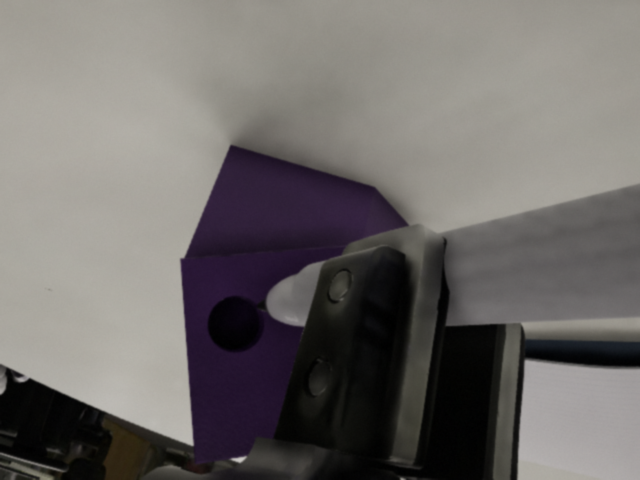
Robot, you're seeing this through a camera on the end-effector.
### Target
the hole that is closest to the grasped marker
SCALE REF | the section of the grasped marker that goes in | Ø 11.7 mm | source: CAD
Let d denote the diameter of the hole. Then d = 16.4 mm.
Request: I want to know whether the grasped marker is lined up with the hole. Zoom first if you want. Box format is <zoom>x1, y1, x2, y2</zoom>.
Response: <zoom>180, 180, 370, 370</zoom>
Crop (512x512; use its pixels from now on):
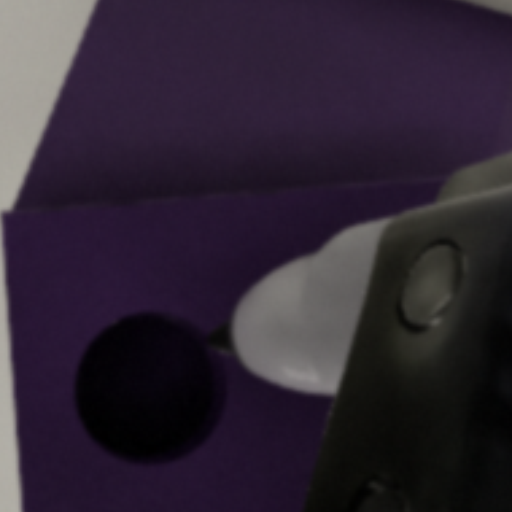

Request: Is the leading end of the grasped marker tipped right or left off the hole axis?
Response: left

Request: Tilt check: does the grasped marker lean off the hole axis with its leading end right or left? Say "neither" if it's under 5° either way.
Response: left

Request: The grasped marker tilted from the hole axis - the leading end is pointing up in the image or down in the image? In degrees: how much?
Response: down, 3°

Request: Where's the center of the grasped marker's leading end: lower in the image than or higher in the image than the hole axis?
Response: higher

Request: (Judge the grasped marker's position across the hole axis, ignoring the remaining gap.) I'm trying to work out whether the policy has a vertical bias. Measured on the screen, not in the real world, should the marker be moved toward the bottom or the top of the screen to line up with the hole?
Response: Bottom
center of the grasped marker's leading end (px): [220, 338]
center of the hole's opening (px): [151, 387]
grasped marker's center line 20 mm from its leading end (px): [330, 322]
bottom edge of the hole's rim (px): [150, 465]
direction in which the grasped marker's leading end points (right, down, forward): [-0.58, 0.16, 0.80]
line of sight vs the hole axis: 4°
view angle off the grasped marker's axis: 30°

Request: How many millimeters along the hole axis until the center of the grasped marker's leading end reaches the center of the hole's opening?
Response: Hard to tell from nearly end-on: about 4 to 22 mm. A side view would help.
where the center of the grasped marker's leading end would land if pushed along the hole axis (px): [207, 340]
